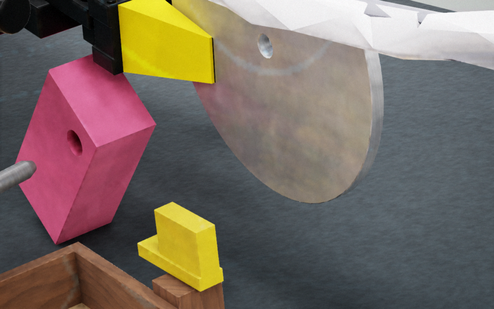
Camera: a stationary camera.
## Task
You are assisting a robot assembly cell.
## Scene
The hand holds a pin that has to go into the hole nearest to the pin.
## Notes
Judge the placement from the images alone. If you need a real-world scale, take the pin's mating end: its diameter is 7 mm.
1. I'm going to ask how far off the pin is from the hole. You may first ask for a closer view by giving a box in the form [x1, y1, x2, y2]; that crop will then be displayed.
[0, 90, 130, 220]
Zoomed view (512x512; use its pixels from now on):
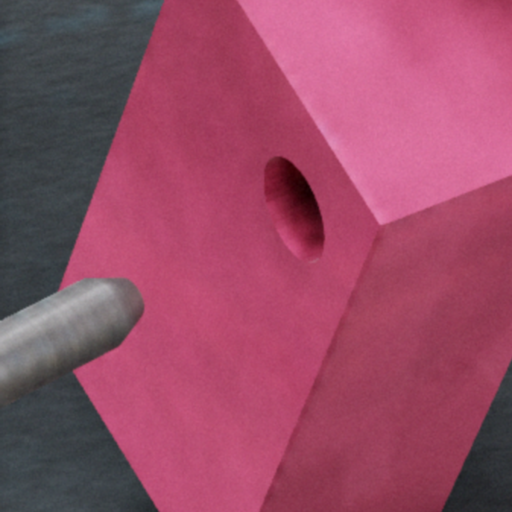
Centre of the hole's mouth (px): (294,209)
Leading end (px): (130,297)
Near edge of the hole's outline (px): (316,200)
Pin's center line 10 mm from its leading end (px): (50,338)
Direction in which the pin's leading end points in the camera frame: [0.66, -0.37, 0.66]
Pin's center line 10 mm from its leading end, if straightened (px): (36,334)
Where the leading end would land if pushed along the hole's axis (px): (295,233)

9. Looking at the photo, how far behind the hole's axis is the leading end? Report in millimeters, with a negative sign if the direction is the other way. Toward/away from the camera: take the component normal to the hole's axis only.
1.6

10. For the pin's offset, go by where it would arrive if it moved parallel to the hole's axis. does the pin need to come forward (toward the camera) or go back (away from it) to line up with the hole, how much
forward, 1.6 mm

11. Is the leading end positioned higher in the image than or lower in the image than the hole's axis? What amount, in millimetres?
Lower, 2.1 mm

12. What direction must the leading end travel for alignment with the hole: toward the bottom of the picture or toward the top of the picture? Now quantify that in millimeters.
Up, 2.1 mm

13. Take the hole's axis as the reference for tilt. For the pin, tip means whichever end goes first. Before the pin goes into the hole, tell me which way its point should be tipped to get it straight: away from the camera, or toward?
Toward

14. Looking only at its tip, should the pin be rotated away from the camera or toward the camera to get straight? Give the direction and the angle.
Toward the camera, 12°
